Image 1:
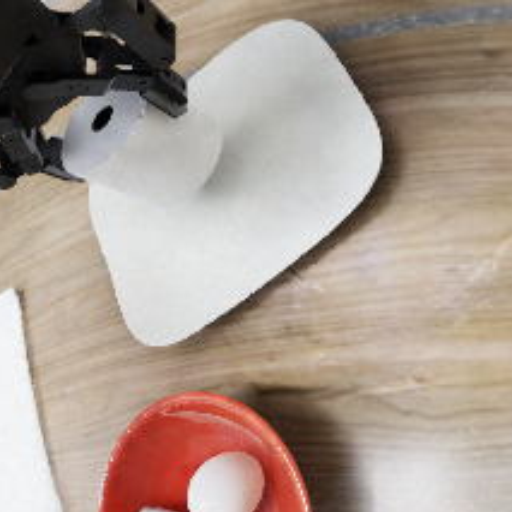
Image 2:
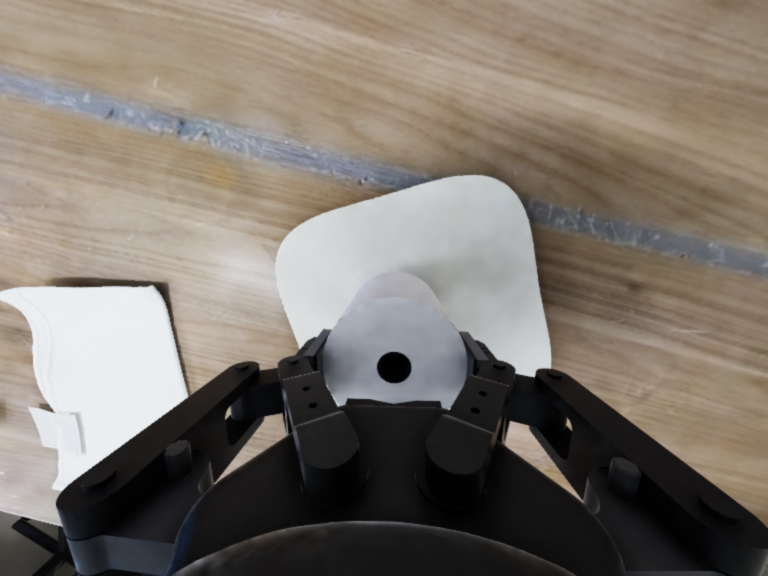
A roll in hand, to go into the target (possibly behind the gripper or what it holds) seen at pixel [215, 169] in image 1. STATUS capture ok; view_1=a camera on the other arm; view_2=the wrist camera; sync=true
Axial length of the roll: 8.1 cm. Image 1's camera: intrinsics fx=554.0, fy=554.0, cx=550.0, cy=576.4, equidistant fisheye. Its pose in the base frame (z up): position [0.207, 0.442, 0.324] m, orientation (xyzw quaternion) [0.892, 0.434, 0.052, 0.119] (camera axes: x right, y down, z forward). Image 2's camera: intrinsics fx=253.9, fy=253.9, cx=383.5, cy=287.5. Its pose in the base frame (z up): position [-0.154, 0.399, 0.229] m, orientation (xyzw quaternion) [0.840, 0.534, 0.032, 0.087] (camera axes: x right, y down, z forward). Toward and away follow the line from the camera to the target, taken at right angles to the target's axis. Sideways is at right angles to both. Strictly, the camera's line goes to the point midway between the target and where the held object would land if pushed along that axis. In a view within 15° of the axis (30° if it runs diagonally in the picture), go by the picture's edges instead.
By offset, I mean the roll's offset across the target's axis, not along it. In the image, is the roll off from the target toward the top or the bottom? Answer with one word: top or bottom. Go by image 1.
bottom
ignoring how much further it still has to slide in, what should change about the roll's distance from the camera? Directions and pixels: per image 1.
make it closer
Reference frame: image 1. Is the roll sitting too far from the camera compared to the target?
Yes
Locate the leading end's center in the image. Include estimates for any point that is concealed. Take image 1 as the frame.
(179, 160)
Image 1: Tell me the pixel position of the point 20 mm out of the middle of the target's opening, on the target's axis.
(199, 158)
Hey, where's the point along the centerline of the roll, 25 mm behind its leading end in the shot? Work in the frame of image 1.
(157, 148)
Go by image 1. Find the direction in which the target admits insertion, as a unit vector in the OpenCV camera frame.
[0.01, -0.26, 0.97]
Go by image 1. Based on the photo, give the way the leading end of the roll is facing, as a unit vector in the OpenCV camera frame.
[0.01, -0.29, 0.96]
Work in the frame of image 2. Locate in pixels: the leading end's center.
(395, 315)
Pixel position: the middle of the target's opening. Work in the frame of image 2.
(414, 319)
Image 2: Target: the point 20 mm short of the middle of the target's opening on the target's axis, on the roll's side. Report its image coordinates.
(416, 327)
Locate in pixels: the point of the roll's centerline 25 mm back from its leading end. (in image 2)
(394, 326)
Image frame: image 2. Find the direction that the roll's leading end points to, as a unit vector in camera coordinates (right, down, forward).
[0.05, -0.21, 0.98]
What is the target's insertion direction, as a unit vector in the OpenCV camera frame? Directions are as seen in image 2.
[0.04, -0.18, 0.98]
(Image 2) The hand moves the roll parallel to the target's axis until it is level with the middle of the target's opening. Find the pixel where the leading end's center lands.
(394, 309)
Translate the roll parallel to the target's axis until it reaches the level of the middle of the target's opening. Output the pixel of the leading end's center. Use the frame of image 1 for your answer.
(194, 170)
